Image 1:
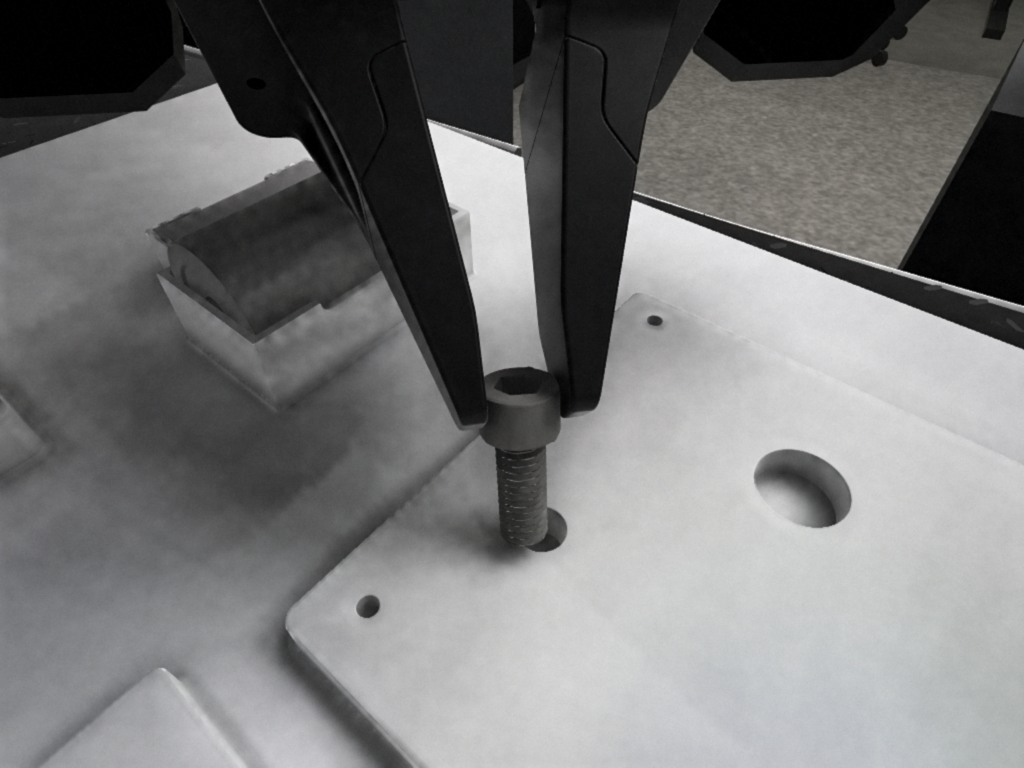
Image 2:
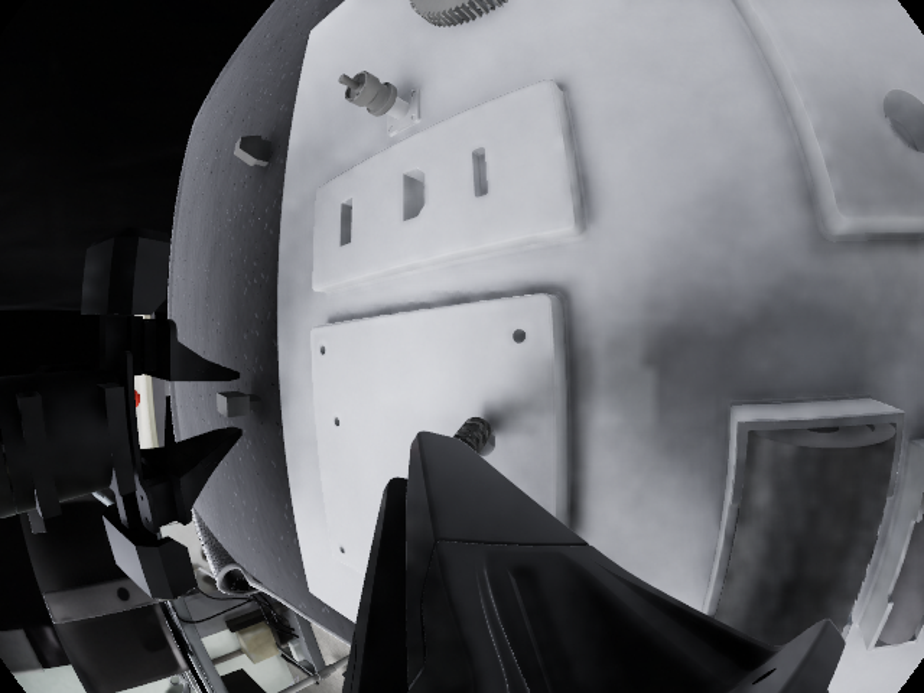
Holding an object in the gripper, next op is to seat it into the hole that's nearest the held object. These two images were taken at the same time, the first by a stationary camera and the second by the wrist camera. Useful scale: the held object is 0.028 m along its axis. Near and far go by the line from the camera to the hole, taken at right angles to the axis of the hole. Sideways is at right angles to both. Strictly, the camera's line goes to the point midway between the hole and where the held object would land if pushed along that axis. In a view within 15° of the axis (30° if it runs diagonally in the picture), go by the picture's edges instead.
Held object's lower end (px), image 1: x=523, y=531
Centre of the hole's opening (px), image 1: x=541, y=528
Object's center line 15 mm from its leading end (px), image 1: x=521, y=458
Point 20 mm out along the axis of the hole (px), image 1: x=545, y=461
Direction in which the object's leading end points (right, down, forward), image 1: [0.04, 0.89, 0.45]
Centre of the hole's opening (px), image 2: x=481, y=440
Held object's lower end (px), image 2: x=477, y=429
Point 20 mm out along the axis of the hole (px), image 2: x=437, y=456
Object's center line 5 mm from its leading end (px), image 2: x=471, y=437
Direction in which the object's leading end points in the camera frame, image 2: [0.34, -0.24, 0.91]
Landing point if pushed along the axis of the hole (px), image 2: x=483, y=427
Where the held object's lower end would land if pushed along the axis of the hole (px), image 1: x=523, y=540
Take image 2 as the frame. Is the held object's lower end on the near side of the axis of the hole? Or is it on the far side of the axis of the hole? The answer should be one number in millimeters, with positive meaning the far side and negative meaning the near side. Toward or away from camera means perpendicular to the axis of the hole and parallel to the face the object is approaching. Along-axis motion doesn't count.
-2.2
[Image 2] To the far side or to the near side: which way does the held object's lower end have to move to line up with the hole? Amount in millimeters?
Far side, 2.2 mm
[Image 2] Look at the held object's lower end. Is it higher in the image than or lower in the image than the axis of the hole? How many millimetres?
Higher, 3.3 mm
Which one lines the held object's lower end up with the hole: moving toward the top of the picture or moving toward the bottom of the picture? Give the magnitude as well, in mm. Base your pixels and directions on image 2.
Down, 3.3 mm
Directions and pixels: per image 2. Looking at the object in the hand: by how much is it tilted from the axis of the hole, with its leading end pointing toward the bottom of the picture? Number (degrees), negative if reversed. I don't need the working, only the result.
-18
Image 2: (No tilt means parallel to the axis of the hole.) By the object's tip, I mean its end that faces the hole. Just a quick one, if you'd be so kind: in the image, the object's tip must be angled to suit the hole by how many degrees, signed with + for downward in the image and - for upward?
+18°
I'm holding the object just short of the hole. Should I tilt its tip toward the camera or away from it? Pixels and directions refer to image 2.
Toward the camera.
